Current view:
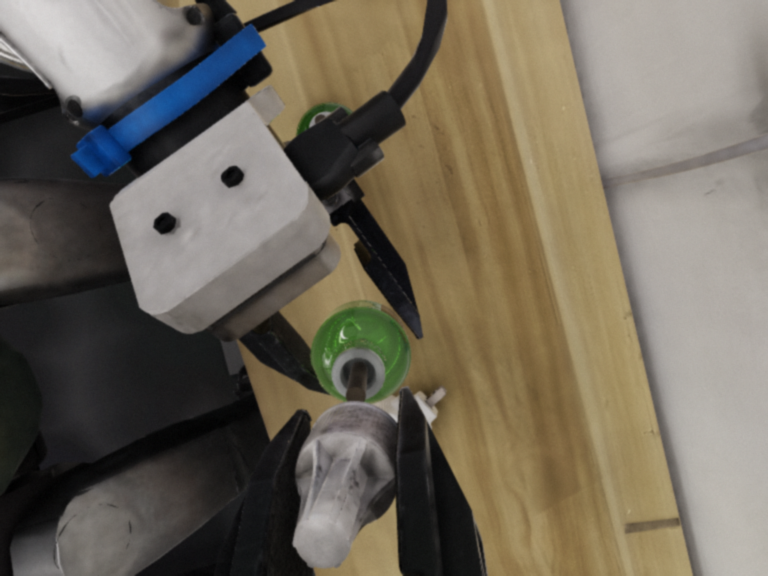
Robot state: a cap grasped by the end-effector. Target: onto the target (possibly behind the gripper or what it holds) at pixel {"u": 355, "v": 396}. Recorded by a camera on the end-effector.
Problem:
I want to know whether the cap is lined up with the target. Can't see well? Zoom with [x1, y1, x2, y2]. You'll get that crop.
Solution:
[280, 360, 470, 550]
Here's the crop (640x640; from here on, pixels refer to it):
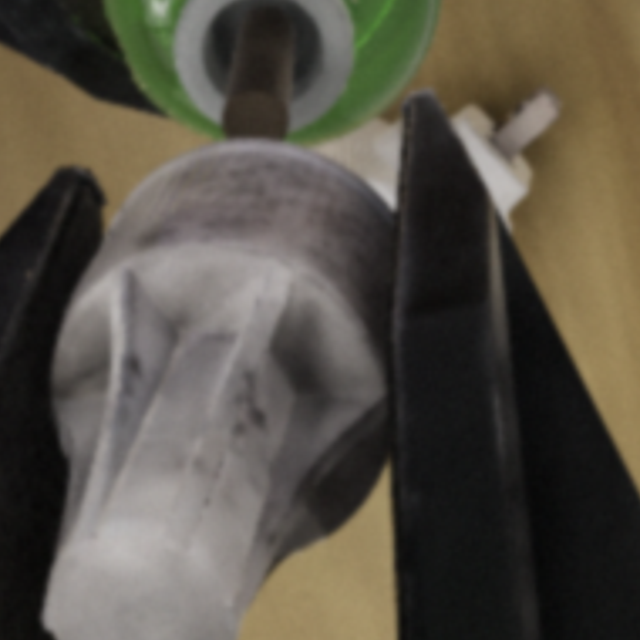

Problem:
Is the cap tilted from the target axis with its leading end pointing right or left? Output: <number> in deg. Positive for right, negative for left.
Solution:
8.2

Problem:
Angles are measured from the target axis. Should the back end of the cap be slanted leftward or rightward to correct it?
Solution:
It should be slanted rightward.

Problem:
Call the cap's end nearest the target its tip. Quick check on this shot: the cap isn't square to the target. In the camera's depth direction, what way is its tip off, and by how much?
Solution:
Toward the camera, 2.6°

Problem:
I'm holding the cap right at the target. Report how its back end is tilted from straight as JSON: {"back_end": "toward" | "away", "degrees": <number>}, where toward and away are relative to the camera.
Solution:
{"back_end": "away", "degrees": 2.6}

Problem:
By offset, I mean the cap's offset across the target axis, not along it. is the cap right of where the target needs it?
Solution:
yes

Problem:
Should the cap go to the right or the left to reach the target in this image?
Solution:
The left

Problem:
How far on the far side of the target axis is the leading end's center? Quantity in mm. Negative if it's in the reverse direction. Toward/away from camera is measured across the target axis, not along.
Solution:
4.3

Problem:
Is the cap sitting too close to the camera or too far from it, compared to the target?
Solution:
Too far
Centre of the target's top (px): (255, 123)
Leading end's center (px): (260, 294)
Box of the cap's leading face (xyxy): [99, 138, 425, 446]
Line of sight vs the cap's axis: 29.3 degrees
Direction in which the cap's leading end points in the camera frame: [0.13, -0.16, 0.98]
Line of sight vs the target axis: 20.2 degrees
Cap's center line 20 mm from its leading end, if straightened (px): (250, 421)
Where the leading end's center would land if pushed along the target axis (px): (270, 164)
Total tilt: 8.6 degrees
